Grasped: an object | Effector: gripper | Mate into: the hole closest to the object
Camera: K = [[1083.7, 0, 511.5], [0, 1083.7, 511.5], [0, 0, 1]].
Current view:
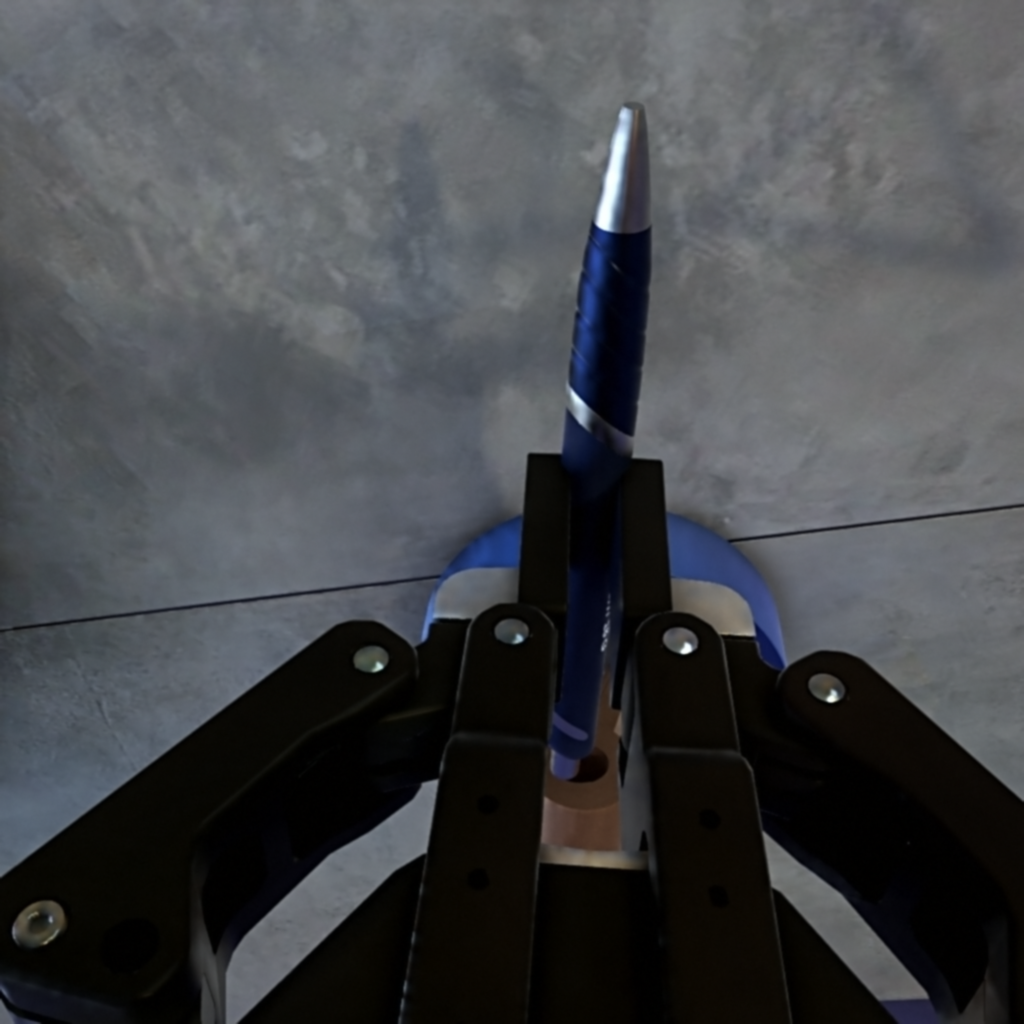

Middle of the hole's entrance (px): [580, 763]
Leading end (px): [564, 770]
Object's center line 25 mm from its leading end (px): [571, 698]
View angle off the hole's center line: 40°
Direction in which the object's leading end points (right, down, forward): [-0.03, 0.74, 0.67]
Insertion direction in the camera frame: [-0.07, 0.79, 0.61]
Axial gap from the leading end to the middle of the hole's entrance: 8.2 mm
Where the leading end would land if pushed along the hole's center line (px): [560, 794]
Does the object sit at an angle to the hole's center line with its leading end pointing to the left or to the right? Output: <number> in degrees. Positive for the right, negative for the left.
2
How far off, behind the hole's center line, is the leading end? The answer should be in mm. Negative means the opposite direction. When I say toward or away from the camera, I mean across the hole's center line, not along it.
-9.8
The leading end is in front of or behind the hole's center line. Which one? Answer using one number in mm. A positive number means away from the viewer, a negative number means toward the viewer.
-9.8
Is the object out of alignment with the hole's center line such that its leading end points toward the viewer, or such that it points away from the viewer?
Away
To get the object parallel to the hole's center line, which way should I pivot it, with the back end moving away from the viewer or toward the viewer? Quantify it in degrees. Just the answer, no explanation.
Away, 5°
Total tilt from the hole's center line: 5°
